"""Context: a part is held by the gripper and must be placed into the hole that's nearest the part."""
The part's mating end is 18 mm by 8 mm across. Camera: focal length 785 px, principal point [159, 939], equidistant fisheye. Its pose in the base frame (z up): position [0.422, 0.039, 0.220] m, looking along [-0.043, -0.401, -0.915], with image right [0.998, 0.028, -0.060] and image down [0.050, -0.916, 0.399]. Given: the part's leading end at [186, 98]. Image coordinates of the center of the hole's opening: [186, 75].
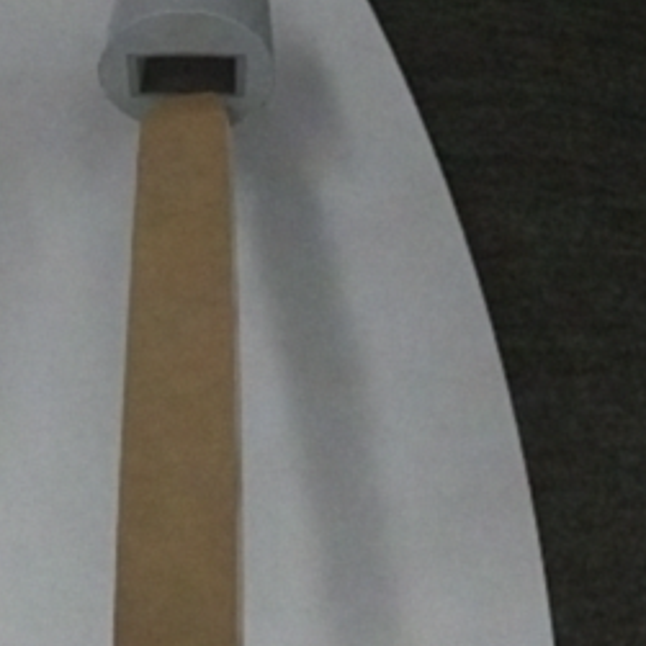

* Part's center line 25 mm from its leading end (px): [186, 155]
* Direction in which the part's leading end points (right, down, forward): [0.02, -1.00, -0.07]
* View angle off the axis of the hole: 31 degrees
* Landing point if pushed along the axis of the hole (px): [187, 87]
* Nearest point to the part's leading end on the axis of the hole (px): [186, 86]

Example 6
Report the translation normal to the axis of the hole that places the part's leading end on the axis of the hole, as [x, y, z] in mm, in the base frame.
[0.0, 1.3, 3.7]

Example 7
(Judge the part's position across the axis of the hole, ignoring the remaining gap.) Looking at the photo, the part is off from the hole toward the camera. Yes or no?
No

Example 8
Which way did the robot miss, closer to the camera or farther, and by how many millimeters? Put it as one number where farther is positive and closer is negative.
+4 mm

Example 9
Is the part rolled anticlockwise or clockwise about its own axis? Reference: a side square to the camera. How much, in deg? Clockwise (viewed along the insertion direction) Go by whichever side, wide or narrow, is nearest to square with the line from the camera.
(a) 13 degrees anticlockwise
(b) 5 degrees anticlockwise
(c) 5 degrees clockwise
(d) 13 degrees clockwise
a

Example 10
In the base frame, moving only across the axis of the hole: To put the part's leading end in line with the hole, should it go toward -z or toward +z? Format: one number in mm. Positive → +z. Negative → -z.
4

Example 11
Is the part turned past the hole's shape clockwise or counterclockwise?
counterclockwise

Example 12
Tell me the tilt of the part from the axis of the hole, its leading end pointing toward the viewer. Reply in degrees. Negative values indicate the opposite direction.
0

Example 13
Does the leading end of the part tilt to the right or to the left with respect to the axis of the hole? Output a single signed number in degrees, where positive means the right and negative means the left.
-1

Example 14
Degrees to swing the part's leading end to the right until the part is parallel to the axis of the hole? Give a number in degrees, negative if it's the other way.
1
